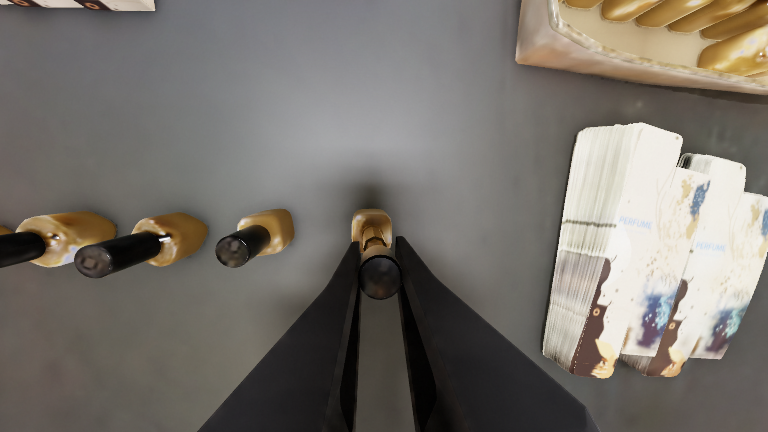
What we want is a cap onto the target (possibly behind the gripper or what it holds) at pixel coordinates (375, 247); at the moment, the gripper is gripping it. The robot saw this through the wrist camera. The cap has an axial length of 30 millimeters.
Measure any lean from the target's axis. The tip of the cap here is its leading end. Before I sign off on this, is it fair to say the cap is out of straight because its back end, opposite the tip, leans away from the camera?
No
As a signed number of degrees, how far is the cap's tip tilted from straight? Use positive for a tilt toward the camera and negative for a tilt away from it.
-8.5°
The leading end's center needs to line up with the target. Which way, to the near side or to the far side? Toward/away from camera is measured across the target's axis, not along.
near side
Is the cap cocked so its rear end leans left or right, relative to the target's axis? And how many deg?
0.9° left
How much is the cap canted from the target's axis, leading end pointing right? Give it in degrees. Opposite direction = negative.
0.9
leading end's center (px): [378, 261]
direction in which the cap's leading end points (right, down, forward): [-0.05, -0.01, 1.00]
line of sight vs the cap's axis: 10.6°
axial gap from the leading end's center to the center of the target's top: 11.2 mm
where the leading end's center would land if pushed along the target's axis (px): [376, 254]
